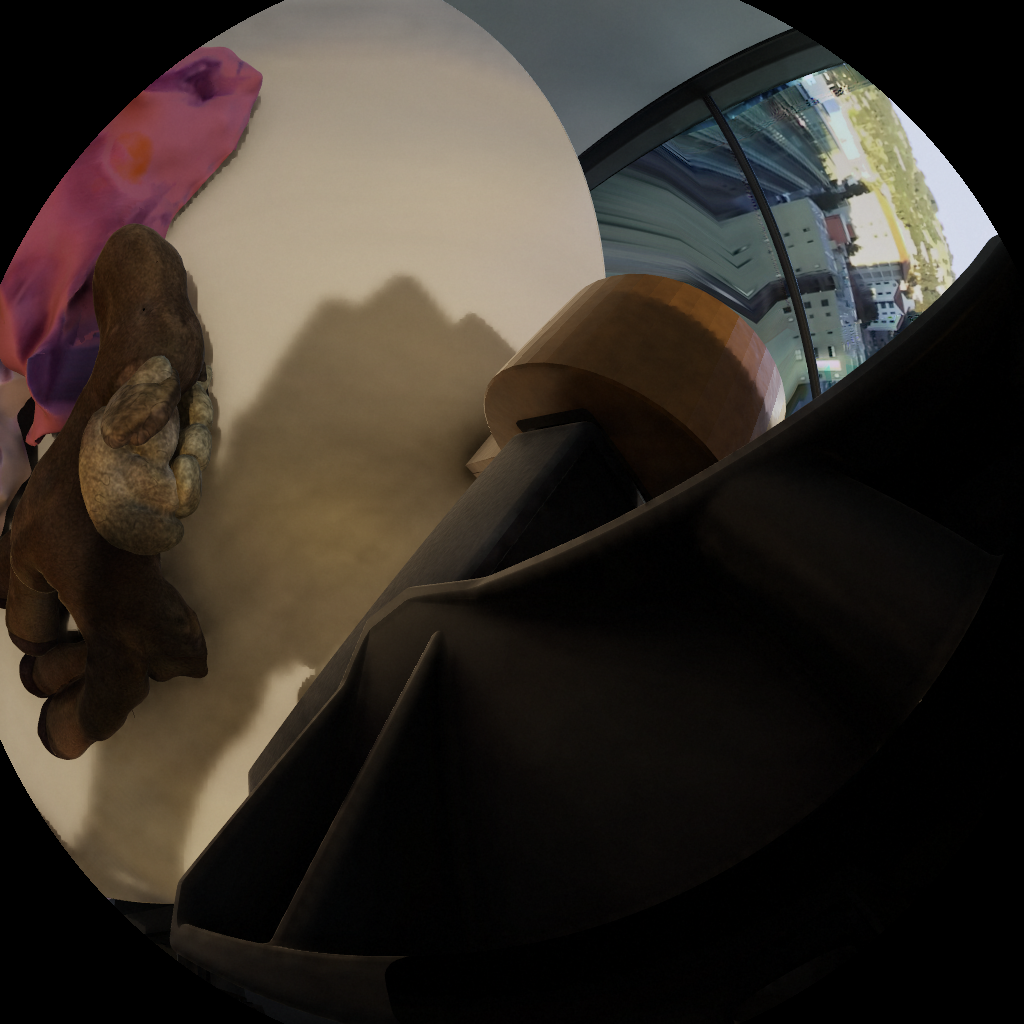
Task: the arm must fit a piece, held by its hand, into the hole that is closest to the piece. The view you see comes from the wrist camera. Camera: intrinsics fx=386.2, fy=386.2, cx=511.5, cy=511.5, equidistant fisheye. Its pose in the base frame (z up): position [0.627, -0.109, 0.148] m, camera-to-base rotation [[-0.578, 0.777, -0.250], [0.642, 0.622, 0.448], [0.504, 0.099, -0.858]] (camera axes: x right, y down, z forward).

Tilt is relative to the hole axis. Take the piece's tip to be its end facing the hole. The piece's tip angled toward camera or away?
away
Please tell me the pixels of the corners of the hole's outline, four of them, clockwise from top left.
(524, 429), (589, 419), (674, 538), (609, 527)
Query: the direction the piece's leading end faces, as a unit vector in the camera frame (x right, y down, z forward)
[0.58, -0.74, 0.34]
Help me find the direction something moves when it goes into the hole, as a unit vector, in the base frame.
[-1.00, 0.00, 0.00]
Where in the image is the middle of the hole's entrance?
(602, 484)
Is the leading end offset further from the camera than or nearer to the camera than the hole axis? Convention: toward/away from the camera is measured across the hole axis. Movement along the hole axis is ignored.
nearer
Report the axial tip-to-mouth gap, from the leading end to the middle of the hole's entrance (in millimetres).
6.8
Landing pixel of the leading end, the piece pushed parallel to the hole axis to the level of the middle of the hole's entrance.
(611, 469)
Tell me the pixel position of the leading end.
(600, 486)
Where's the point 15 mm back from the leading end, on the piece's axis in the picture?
(573, 526)
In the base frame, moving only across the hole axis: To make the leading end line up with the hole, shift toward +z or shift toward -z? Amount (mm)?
9.7 mm -z
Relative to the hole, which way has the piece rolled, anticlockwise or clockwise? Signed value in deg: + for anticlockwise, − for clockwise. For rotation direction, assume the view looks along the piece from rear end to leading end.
-1
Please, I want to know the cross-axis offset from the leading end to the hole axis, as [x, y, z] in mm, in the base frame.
[0.0, 7.2, -9.7]
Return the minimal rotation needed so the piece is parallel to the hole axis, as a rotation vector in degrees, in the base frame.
[0, 4, 3]
